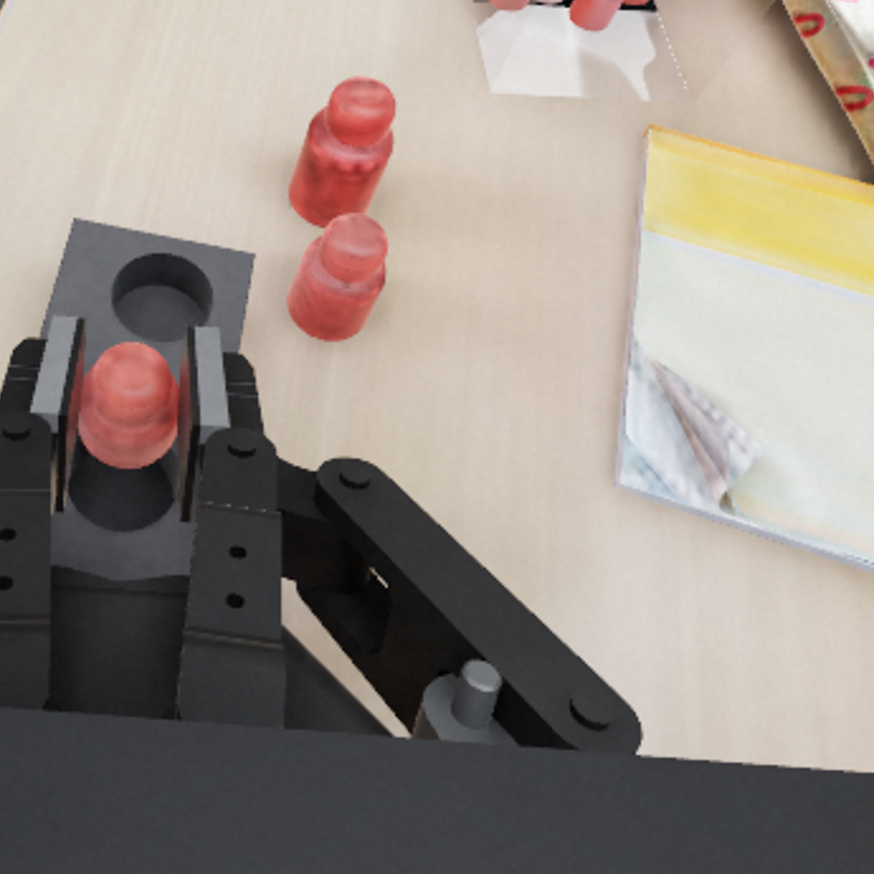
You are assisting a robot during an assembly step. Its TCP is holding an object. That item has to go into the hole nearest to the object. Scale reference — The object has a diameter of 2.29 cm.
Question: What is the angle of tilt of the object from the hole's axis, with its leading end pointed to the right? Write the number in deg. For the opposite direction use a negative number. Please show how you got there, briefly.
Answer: Leading end at (127, 419)
20 mm back along its center line: (130, 389)
If it were straight, that would be at (132, 381)
The difference has a component of 0.8 px to the left
At about 4.78 px/mm, that's 0.8 / 4.78 = 0.2 mm
Its rear end leans asin(0.2 / 20) = 1° that way, so its leading end points to the right
Answer: 1

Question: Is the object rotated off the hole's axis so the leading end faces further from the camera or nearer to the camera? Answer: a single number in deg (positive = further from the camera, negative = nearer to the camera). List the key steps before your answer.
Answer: Leading end at (127, 419)
20 mm back along its center line: (130, 389)
If it were straight, that would be at (132, 381)
The difference has a component of 8.0 px nearer to the camera
At about 4.34 px/mm, that's 8.0 / 4.34 = 1.8 mm
Its rear end leans asin(1.8 / 20) = 5° that way, so its leading end points further from the camera
Answer: 5

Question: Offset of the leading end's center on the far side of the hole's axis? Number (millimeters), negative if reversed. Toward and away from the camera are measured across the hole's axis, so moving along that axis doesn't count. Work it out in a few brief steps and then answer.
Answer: Leading end at (127, 419), hole at (122, 475)
Gap along the axis ≈ 27.4 mm
Pushed straight in, it lands at (122, 463)
Its miss has a component of 11.4 px further from the camera
Scale that way ≈ 3.81 px/mm
Offset = 11.4 / 3.81 = 3.0 mm
Answer: 3.0

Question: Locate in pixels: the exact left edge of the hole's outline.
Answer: (65, 467)

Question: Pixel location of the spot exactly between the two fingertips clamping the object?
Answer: (131, 377)

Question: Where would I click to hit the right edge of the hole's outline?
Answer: (179, 482)

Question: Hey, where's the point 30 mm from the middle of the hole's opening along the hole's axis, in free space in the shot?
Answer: (128, 427)

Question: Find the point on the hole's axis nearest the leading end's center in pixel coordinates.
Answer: (128, 432)
